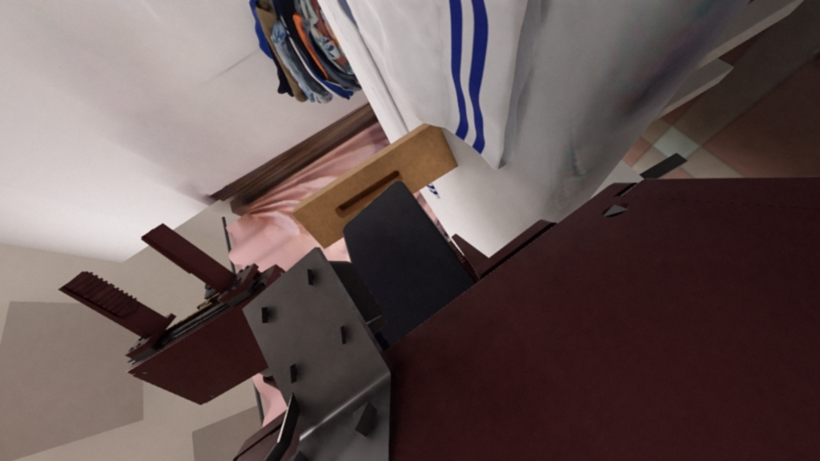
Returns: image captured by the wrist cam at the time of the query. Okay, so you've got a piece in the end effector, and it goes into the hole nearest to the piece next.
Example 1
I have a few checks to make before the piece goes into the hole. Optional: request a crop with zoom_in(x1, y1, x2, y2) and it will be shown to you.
zoom_in(210, 90, 460, 340)
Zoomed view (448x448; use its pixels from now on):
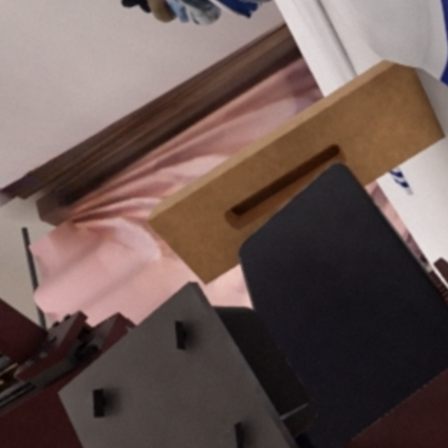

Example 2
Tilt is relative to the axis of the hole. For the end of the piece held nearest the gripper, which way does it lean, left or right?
right

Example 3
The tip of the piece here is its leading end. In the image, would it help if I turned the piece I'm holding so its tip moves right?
Yes

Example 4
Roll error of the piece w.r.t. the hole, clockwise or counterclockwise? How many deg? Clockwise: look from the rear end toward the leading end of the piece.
10° counterclockwise

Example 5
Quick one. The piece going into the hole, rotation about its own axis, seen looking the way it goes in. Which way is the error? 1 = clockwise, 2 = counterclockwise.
2

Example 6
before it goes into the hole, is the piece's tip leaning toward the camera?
yes

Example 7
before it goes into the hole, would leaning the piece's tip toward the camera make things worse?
yes
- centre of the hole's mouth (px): (285, 187)
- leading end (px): (289, 206)
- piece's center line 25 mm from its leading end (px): (302, 234)
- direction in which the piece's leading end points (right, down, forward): [-0.37, -0.60, 0.71]
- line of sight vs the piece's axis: 36°

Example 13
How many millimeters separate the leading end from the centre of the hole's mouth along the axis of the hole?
Unclear from this far: about 16 to 44 mm. A closer look would settle it.
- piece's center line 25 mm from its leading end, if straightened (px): (292, 225)
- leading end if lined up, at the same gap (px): (289, 207)
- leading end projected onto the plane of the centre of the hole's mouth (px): (285, 187)
